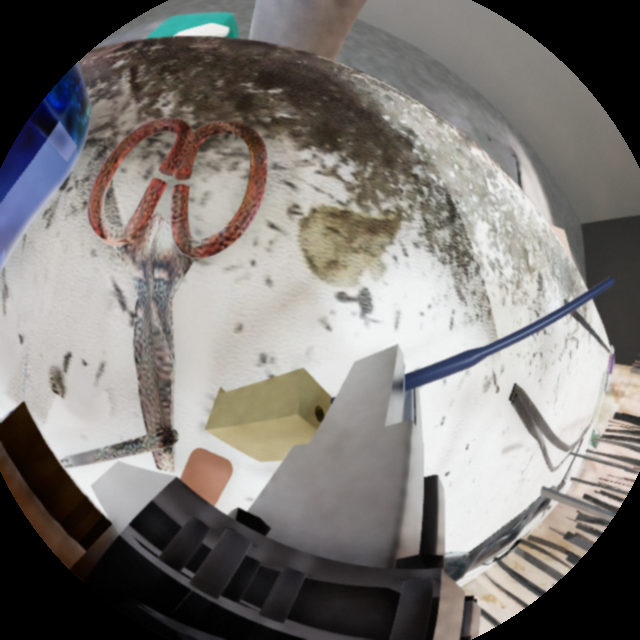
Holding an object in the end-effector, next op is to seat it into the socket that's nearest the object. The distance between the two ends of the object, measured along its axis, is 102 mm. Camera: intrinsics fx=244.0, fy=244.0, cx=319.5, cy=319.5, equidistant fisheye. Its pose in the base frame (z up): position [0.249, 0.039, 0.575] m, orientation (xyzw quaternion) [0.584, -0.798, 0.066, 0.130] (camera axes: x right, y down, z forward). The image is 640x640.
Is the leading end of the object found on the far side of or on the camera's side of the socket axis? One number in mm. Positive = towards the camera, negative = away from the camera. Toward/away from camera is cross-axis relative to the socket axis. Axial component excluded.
-2.2

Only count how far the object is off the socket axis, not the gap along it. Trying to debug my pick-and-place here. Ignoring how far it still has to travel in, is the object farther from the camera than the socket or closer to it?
Farther

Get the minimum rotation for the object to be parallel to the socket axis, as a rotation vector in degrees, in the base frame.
[6, -1, -3]

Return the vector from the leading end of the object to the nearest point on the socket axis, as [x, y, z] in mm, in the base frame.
[-0.9, 1.6, 2.4]

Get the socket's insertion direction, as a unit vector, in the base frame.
[-0.15, 0.81, -0.57]

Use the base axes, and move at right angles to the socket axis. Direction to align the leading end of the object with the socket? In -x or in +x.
-x

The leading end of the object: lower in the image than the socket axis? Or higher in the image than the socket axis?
higher

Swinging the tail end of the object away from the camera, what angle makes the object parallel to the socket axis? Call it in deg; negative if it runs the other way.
7
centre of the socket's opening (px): (319, 414)
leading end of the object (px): (334, 404)
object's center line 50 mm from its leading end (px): (482, 352)
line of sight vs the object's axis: 59°
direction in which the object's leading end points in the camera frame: [-0.80, 0.39, 0.45]

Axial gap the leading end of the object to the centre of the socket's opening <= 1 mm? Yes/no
no
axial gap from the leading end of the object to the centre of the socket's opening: 5.4 mm
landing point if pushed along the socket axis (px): (321, 407)
